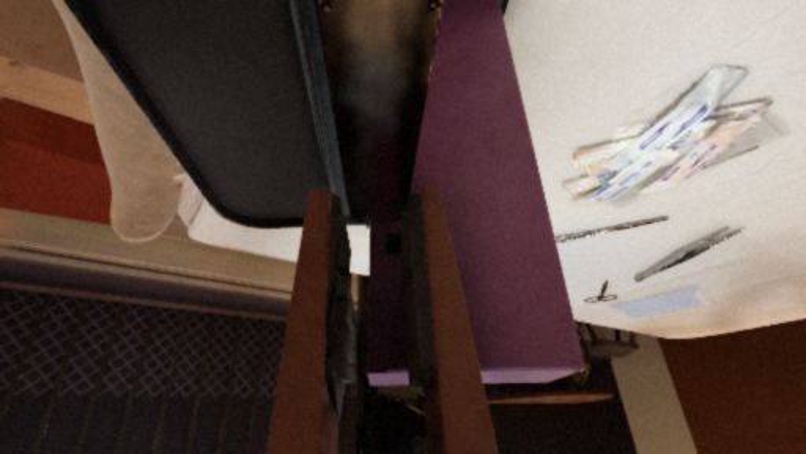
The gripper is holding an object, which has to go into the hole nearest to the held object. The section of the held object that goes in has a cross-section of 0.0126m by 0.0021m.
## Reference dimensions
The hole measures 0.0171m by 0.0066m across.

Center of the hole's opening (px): [417, 244]
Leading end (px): [377, 219]
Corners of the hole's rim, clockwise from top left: [386, 233], [446, 233], [448, 254], [386, 255]
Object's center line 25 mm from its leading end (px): [378, 179]
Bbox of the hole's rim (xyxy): [386, 233, 448, 255]
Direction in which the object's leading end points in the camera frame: [-0.06, 0.28, 0.96]
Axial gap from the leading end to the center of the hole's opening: 14 mm
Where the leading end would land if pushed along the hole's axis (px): [378, 244]
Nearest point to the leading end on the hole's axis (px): [421, 219]

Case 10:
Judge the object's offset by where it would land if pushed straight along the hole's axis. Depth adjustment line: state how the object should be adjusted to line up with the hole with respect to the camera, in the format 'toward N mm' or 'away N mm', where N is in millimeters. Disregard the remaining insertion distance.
away 1 mm

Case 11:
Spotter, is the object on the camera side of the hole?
Yes

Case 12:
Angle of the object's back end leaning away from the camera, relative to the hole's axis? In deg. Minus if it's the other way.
-12.1

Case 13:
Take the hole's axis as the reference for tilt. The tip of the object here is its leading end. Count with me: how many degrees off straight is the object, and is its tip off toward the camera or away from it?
12.1 degrees, away from the camera.

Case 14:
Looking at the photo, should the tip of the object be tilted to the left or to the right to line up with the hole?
To the right.

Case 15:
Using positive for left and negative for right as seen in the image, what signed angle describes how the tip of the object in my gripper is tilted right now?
1.9°
